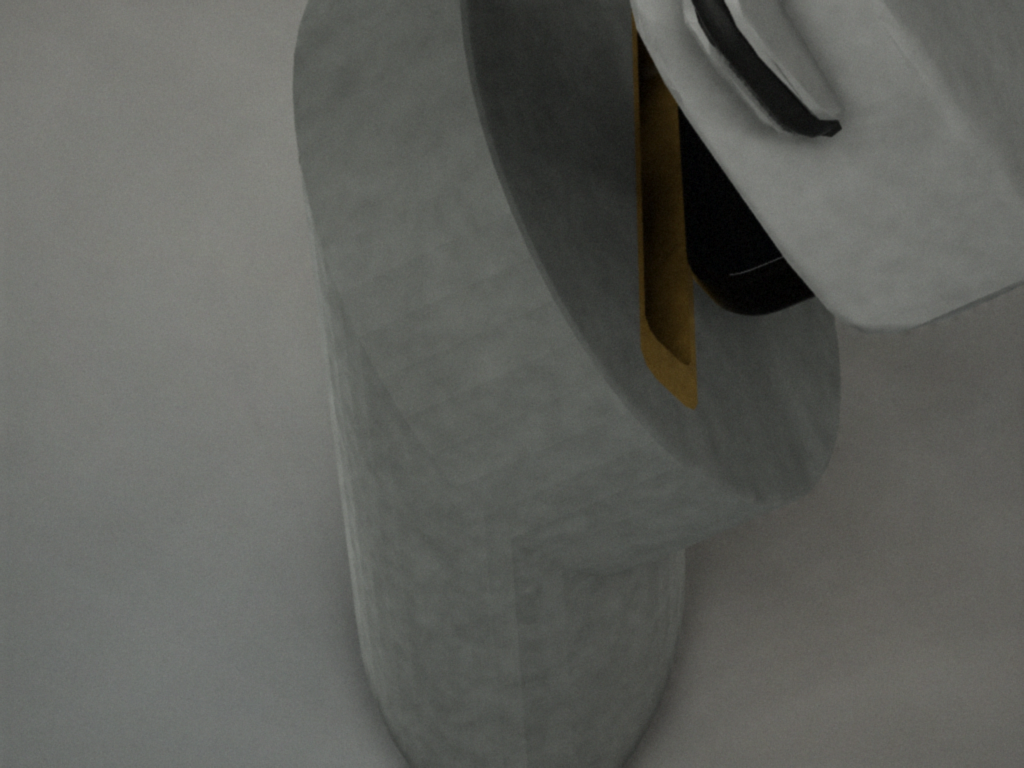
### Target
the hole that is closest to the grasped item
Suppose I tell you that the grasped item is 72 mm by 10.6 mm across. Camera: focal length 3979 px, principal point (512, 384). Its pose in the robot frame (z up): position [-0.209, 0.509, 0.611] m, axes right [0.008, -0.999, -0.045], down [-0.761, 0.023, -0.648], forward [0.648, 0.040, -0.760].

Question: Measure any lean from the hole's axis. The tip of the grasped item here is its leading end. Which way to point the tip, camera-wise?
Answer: Away from the camera.
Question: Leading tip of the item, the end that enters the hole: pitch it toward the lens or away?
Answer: Away
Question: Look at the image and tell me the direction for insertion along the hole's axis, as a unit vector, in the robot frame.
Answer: [0.00, 0.84, -0.54]
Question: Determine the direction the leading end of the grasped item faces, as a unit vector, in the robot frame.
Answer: [-0.01, 0.87, -0.49]
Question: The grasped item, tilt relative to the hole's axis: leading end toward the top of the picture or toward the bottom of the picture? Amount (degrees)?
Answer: 2.0 deg up
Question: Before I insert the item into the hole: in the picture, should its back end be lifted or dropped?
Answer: Lifted
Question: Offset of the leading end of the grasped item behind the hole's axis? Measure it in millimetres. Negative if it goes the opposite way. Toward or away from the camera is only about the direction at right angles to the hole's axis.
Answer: -1.4
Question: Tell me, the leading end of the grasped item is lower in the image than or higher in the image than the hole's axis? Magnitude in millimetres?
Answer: 0.8 mm higher
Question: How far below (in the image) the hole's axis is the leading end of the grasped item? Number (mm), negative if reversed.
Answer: -0.8
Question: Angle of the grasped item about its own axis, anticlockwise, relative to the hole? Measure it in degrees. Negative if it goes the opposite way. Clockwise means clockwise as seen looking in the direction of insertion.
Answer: 1.2
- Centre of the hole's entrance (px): (663, 184)
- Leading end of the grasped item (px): (689, 167)
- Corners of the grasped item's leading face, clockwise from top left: (668, 30), (695, 61), (711, 309), (683, 279)
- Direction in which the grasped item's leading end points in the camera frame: [-0.85, 0.35, 0.40]
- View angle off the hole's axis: 66.8 deg
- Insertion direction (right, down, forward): [-0.82, 0.37, 0.44]
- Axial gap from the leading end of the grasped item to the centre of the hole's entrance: 6.4 mm
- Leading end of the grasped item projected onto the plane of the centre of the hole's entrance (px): (658, 181)
